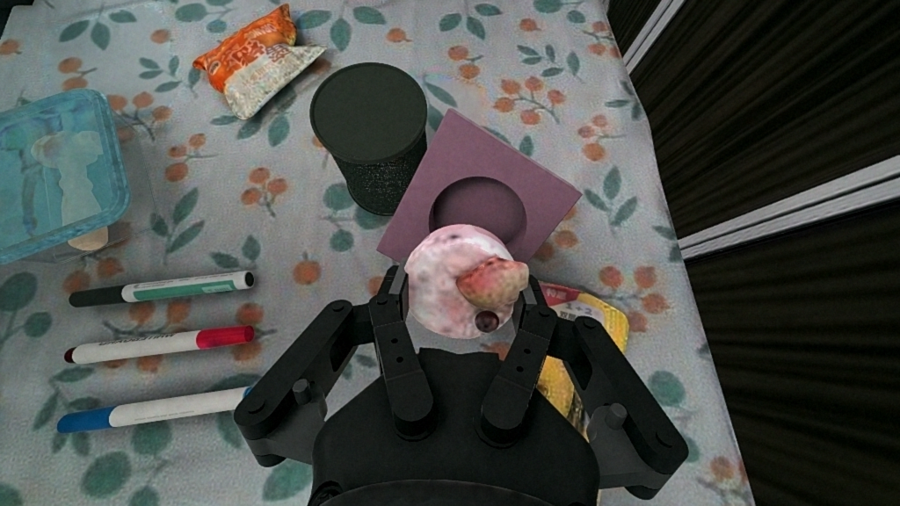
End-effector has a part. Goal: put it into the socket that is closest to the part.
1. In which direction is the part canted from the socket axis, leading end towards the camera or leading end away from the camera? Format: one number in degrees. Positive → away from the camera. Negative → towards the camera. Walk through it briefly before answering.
If it were straight, the part would be seen about 29° from end-on
It's seen about 30° from end-on
Its rear end leans 30 - 29 = 1° away from the camera, so its leading end points towards the camera
=> -1
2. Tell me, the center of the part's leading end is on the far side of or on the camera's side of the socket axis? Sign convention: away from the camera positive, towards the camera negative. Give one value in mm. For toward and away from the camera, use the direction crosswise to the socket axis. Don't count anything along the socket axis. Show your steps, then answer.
Leading end at (462, 269), socket at (476, 225)
Gap along the axis ≈ 34.8 mm
Pushed straight in, it lands at (464, 246)
Its miss has a component of 21.3 px away from the camera
Scale that way ≈ 1.29 px/mm
Offset = 21.3 / 1.29 = 16.5 mm
=> 16.5
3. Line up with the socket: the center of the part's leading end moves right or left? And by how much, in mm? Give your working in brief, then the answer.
Leading end at (462, 269), socket at (476, 225)
Gap along the axis ≈ 34.8 mm
Pushed straight in, it lands at (464, 246)
Its miss has a component of 10.4 px left
Scale that way ≈ 1.4 px/mm
Offset = 10.4 / 1.4 = 7.4 mm
=> 7.4 mm right
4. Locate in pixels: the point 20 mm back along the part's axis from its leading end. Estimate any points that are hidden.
(460, 286)
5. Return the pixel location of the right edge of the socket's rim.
(526, 229)
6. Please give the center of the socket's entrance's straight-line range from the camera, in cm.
21.4 cm
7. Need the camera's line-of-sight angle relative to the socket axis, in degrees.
21
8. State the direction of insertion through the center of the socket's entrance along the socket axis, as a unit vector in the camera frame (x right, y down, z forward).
[0.09, -0.44, 0.90]
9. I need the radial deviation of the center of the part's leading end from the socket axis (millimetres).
18.1
